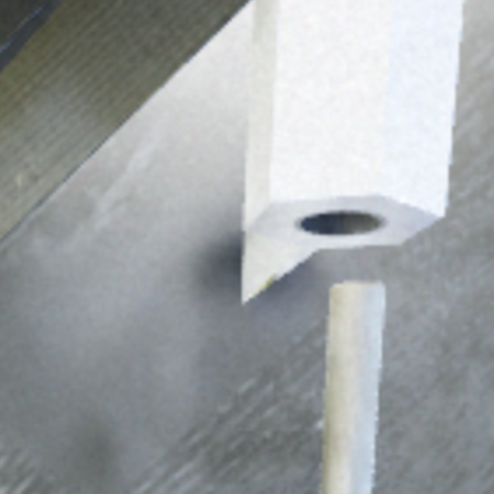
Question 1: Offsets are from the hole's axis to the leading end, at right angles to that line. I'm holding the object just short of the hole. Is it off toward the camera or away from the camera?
It's off toward the camera.

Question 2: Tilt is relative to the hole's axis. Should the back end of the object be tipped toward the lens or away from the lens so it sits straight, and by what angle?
Toward the lens, 9.5°

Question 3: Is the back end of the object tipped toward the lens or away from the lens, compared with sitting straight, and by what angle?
Away from the lens, 9.5°

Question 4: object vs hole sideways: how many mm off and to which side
3.5 mm, right
